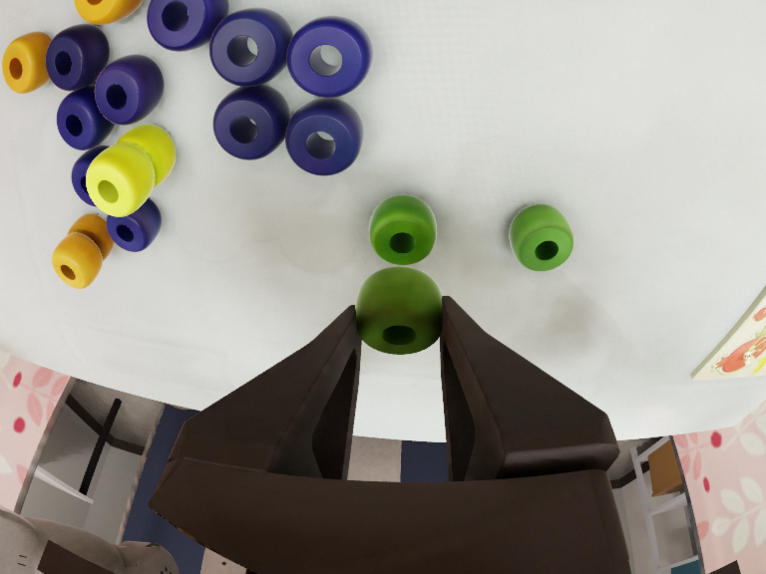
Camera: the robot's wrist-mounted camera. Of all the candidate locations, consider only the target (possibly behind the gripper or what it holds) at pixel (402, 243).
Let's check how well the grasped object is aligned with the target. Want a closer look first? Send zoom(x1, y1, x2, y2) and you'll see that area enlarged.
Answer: zoom(270, 120, 520, 370)
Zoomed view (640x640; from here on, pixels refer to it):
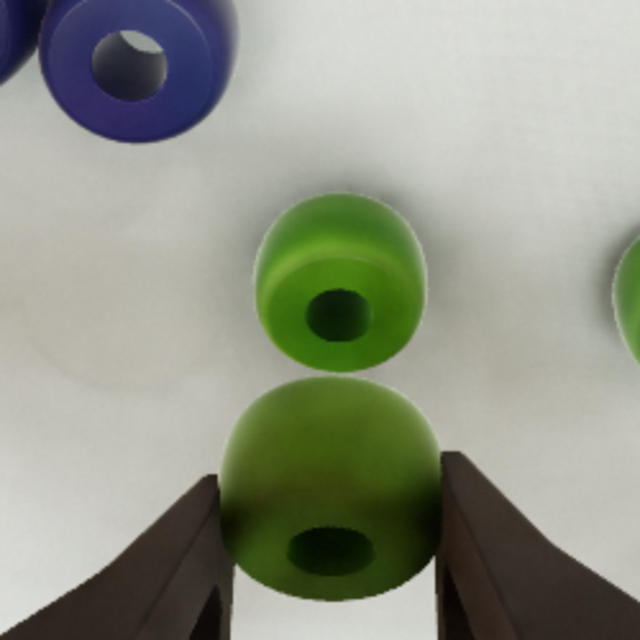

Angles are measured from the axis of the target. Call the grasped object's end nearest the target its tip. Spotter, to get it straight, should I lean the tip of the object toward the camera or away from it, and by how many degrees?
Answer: Away from the camera, 5°

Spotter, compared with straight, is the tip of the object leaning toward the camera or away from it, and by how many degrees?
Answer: Toward the camera, 5°

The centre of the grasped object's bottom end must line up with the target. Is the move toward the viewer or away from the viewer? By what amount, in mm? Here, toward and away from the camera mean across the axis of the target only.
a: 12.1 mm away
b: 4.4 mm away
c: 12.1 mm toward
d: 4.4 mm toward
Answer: b

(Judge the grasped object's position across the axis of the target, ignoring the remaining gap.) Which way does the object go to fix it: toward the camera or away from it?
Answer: Away from the camera, 4.4 mm.

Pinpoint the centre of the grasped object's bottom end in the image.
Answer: [333, 435]

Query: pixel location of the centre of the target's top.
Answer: [339, 316]

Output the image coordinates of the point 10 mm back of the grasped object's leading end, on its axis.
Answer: [331, 496]

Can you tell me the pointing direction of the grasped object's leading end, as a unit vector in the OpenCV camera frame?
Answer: [0.04, -0.75, 0.66]

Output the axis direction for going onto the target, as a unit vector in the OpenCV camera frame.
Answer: [0.05, -0.69, 0.72]

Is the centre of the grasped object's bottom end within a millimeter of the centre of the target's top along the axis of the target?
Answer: no

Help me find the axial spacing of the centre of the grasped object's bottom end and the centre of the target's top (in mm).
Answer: 31.4

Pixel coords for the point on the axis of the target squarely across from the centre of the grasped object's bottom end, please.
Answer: [336, 459]

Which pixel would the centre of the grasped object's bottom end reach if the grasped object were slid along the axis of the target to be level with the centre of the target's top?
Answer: [337, 294]
